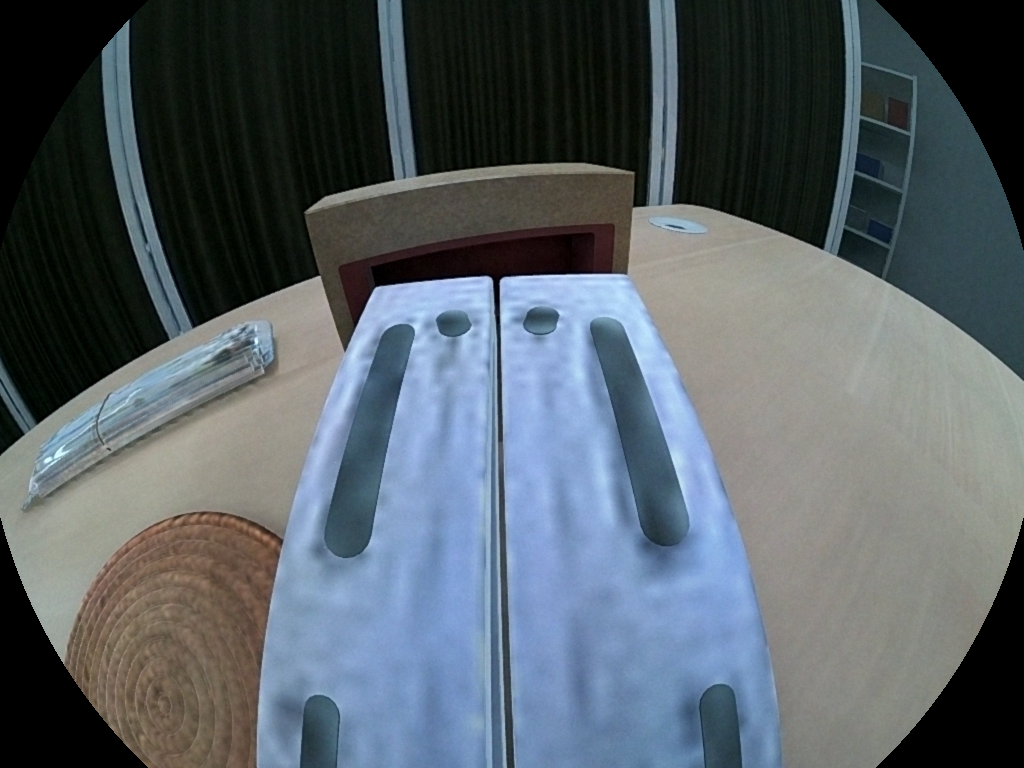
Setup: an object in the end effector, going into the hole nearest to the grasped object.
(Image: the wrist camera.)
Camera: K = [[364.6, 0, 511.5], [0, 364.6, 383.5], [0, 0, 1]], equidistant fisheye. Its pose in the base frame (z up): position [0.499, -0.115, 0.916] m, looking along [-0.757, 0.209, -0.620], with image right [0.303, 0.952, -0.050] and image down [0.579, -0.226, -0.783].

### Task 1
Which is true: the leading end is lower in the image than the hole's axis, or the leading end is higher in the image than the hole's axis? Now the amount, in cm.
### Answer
Lower, 0.31 cm
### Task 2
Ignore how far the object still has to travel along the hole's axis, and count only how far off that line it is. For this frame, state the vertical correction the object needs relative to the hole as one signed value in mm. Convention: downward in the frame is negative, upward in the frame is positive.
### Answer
+3.1 mm
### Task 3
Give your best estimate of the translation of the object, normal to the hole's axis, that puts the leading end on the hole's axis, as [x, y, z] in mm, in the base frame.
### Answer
[0.0, -0.1, 3.1]
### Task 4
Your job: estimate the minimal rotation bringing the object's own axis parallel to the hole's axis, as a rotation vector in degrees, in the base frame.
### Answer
[0, -8, 16]
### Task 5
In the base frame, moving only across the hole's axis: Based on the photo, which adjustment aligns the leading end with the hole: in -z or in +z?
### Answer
+z
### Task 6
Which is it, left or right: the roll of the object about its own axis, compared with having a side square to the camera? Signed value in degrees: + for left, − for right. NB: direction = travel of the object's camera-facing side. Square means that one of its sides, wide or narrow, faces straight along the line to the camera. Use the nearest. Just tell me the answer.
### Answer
1
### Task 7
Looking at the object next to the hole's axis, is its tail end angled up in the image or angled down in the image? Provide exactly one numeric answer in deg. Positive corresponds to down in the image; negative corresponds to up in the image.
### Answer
9
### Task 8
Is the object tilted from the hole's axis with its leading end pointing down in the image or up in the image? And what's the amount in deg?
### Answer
Up, 9°
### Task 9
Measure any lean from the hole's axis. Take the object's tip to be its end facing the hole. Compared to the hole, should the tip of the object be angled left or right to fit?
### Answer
Left.
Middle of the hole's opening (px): (489, 281)
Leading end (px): (503, 308)
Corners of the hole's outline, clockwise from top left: (364, 266), (594, 230), (591, 299), (383, 341)
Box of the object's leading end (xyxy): [375, 272, 628, 345]
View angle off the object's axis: 35°
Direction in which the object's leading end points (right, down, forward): [-0.03, -0.72, 0.69]
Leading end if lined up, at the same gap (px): (501, 297)
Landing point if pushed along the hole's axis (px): (491, 291)
